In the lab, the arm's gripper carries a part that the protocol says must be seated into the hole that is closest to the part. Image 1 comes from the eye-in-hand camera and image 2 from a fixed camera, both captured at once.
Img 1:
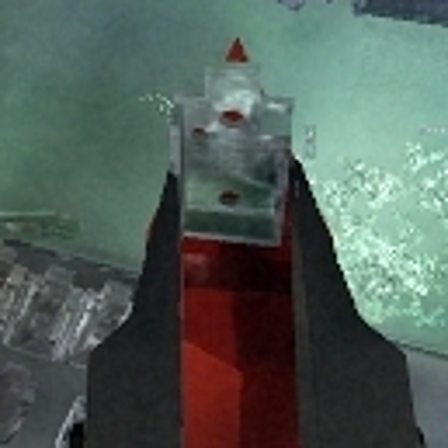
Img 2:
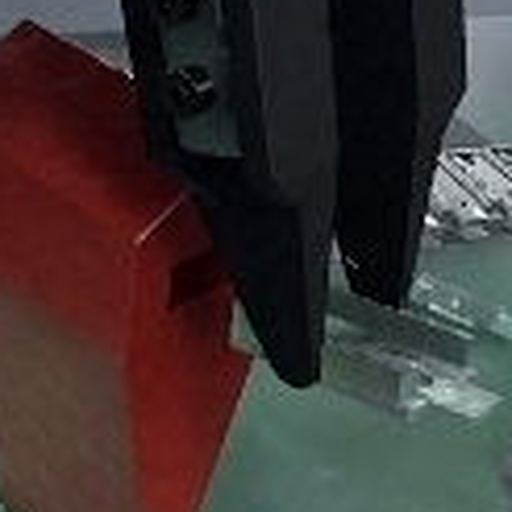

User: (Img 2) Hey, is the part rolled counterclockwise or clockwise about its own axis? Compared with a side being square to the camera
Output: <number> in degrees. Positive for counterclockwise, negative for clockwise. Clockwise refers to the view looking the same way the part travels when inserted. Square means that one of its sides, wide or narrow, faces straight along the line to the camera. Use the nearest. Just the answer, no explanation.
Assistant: +28

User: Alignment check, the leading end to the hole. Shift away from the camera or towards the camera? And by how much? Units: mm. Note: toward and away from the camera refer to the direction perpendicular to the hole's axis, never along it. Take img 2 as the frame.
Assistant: 4 mm towards

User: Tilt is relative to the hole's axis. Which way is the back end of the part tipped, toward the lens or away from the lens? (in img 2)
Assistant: Toward the lens

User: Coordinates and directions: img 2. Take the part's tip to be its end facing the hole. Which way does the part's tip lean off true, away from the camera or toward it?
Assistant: Away

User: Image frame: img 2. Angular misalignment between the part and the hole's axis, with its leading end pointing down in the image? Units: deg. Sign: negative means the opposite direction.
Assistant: +8

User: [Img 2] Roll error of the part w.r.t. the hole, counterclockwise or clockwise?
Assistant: Clockwise

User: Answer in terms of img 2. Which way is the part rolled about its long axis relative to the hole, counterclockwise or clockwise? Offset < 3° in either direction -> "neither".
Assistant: Clockwise

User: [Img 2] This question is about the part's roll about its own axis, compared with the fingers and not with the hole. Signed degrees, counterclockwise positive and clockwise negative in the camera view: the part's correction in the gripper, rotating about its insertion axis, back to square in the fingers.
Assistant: 8°
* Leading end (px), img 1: (228, 225)
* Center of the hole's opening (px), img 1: (240, 273)
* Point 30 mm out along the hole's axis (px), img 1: (246, 145)
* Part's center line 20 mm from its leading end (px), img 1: (230, 153)
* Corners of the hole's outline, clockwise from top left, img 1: (185, 254), (295, 259), (298, 294), (183, 288)
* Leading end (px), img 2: (269, 307)
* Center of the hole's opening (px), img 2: (216, 267)
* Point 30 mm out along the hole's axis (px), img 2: (378, 367)
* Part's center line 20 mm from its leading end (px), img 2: (381, 353)
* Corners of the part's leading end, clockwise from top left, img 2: (230, 303), (309, 272), (305, 311), (227, 344)
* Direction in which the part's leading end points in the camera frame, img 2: [-0.83, -0.39, 0.40]
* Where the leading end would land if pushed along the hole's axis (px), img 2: (224, 279)
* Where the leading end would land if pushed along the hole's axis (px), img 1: (227, 260)
